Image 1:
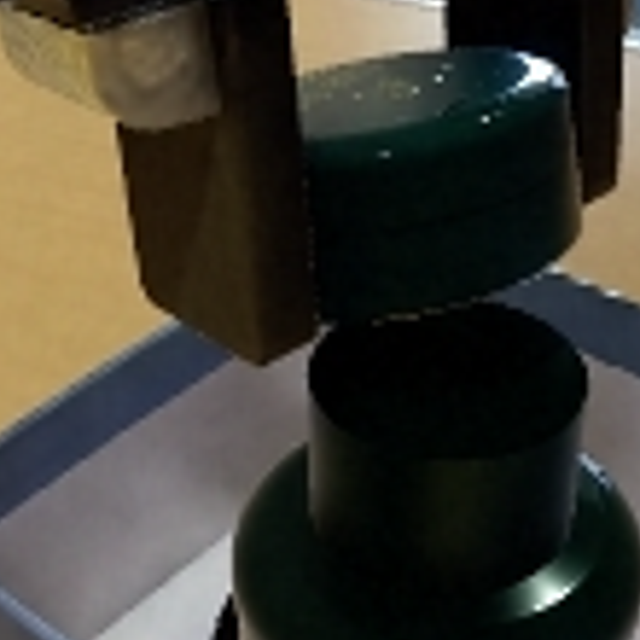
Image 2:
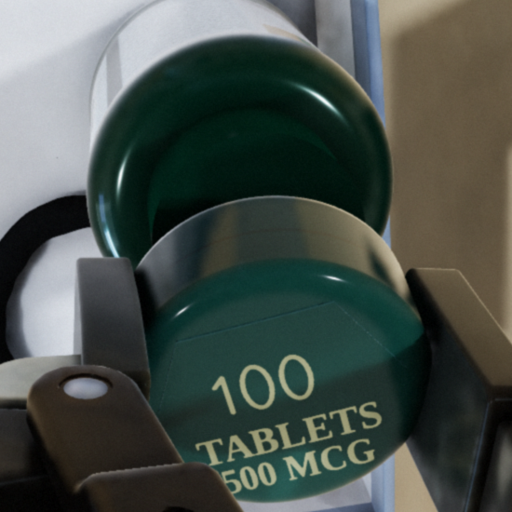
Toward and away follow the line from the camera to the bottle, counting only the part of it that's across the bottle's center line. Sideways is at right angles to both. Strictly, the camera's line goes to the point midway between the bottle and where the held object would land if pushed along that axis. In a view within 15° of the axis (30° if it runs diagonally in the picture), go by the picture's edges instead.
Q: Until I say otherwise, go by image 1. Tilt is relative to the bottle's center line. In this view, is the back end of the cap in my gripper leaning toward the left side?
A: Yes

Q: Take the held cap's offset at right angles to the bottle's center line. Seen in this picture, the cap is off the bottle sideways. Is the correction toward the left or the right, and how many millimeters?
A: Toward the right, 5.5 mm

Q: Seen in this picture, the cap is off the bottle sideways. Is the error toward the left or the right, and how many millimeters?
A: Toward the left, 5.5 mm

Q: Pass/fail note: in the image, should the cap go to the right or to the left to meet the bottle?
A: To the right

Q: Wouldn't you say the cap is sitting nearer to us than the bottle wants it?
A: No

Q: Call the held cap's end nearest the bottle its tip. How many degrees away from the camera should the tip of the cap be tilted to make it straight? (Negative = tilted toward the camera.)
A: 10°

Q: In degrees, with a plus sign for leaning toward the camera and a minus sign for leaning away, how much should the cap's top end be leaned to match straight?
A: +10°
